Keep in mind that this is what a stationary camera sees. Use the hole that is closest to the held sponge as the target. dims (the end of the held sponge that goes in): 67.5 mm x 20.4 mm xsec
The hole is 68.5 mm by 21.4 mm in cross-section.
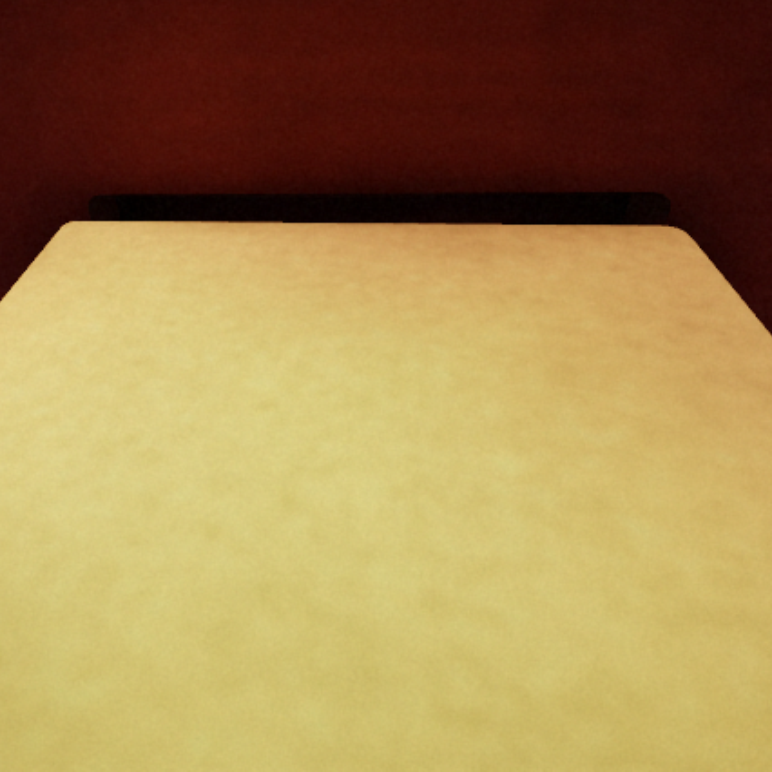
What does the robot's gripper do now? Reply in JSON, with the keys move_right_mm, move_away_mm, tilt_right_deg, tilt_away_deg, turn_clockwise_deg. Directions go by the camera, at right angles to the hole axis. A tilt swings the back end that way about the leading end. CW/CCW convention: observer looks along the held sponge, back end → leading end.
{"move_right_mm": 1.0, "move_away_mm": 1.9, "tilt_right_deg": 0, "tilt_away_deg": 7, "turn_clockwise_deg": 0}
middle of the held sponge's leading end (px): (337, 292)
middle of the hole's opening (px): (346, 262)
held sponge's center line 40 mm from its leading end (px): (324, 611)
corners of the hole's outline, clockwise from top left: (84, 194), (677, 191), (625, 335), (115, 312)
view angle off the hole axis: 38°
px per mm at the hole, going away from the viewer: 6.0
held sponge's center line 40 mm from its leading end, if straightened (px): (324, 648)
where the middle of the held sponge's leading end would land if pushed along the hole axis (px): (338, 251)
